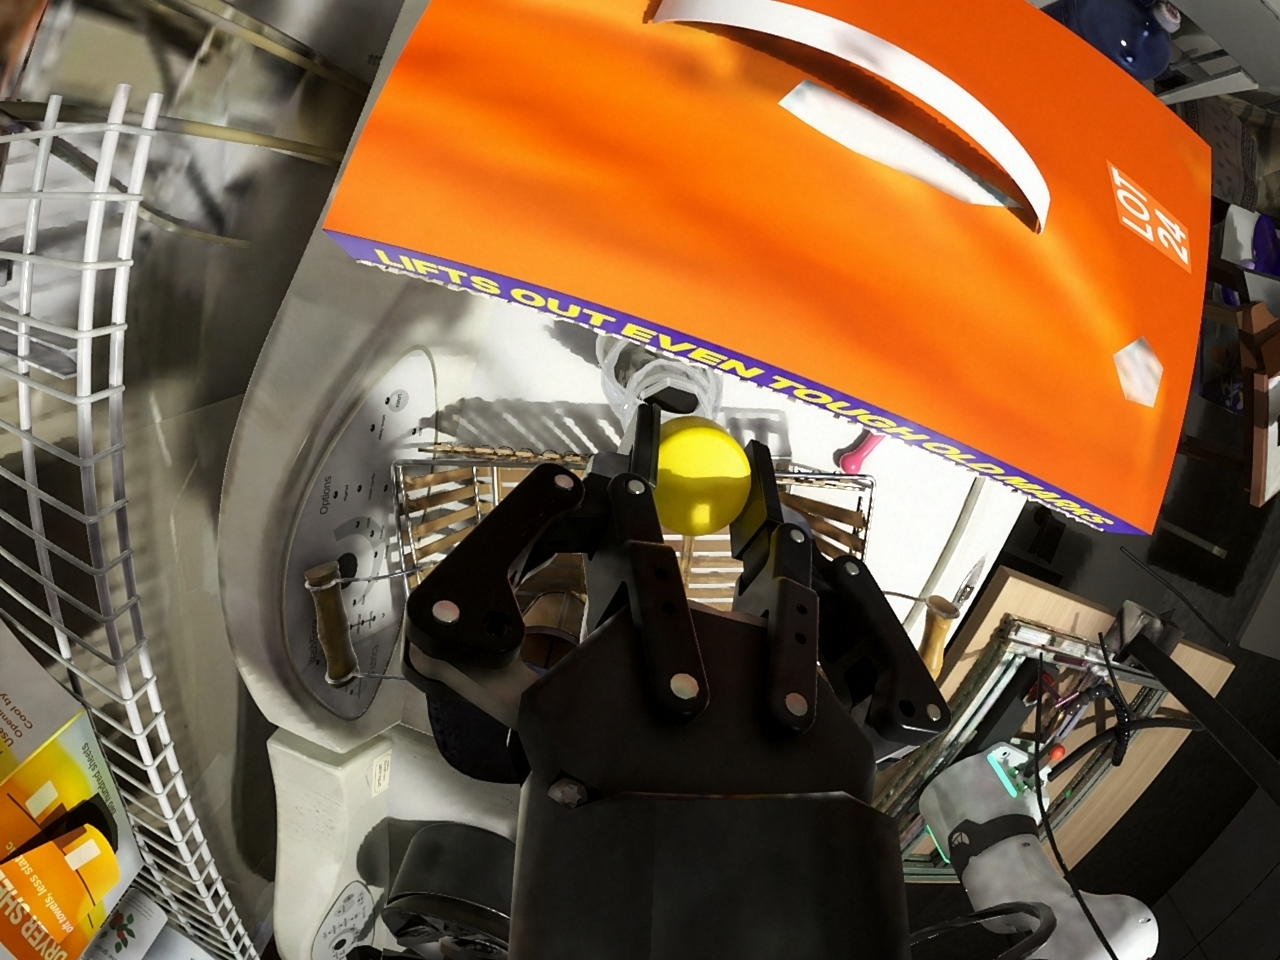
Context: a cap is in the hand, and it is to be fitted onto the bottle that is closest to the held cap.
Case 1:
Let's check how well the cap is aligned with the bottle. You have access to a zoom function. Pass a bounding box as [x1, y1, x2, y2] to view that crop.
[570, 360, 800, 590]
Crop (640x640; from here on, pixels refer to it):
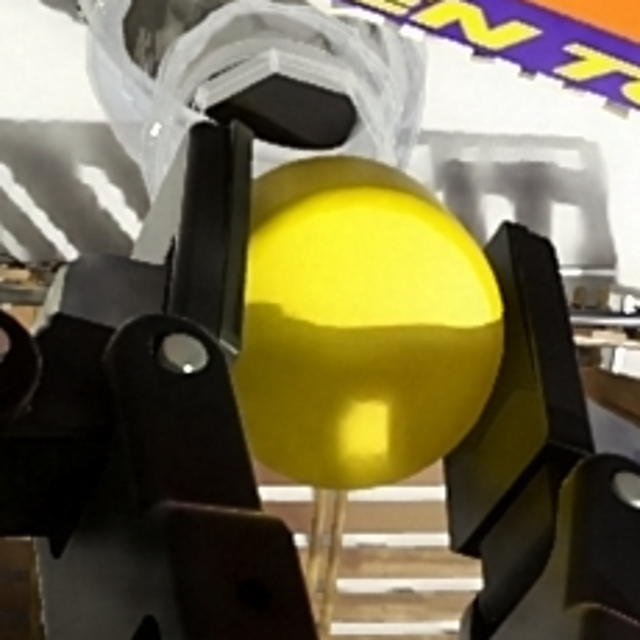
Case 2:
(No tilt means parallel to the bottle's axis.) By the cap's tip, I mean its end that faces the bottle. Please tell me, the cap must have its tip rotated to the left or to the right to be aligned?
To the right.
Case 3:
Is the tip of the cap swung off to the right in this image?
No.
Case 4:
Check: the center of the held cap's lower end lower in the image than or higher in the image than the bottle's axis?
Lower
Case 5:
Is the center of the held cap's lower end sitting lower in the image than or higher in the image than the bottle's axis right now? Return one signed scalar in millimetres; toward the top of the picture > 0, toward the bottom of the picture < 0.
-8.7
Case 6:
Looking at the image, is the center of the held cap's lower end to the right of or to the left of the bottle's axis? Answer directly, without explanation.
Right
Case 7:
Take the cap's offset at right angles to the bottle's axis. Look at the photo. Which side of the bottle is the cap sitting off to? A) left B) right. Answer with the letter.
B
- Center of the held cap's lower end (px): [331, 303]
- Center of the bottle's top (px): [284, 172]
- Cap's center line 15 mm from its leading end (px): [358, 342]
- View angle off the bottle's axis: 13°
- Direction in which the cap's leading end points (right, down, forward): [-0.11, -0.30, 0.95]
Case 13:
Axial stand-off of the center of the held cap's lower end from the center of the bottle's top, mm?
Hard to tell when looking along the axis: probably 13 to 37 mm. A look from the side would settle it.
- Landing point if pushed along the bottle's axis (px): [320, 235]
